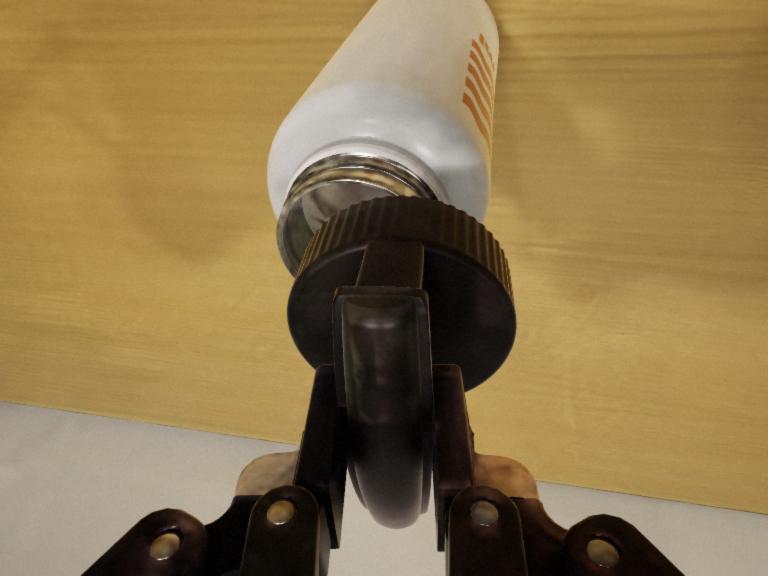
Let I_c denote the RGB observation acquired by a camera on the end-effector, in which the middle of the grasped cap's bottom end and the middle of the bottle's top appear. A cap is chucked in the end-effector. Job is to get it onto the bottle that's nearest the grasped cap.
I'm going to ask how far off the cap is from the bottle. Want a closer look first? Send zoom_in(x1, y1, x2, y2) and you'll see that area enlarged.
zoom_in(180, 60, 650, 530)
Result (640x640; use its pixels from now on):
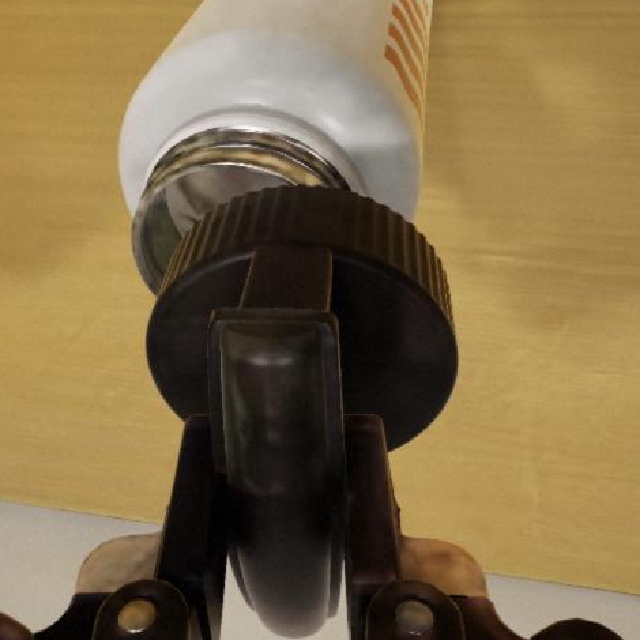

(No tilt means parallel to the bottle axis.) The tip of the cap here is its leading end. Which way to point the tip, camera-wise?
Toward the camera.

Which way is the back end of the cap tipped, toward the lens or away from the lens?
Toward the lens

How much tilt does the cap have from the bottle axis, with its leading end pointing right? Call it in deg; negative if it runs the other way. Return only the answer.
-5

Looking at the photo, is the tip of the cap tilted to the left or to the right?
To the left.
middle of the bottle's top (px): (239, 262)
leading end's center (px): (305, 305)
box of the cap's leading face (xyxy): [168, 182, 448, 400]

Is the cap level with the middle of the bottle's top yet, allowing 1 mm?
no
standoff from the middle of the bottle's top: 13.0 mm
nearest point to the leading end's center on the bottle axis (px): (227, 293)
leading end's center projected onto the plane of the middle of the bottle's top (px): (313, 272)
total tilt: 5 deg
